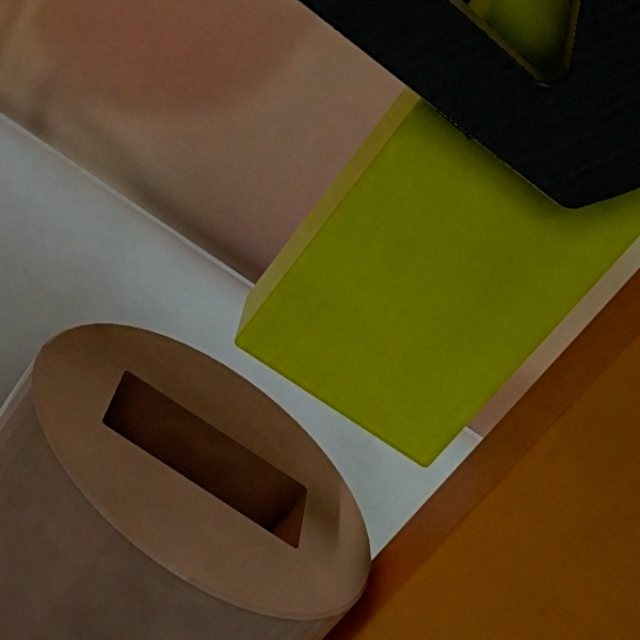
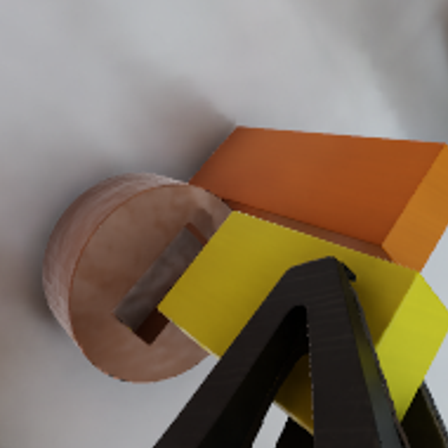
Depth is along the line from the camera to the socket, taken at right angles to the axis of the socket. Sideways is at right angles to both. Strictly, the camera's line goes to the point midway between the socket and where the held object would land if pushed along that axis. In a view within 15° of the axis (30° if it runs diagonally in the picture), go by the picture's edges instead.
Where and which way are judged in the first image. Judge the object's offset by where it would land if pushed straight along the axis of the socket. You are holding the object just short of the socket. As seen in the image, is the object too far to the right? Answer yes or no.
Yes
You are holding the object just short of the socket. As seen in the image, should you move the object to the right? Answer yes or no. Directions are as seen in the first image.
No
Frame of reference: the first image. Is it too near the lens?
No
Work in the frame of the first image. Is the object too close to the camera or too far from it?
Too far
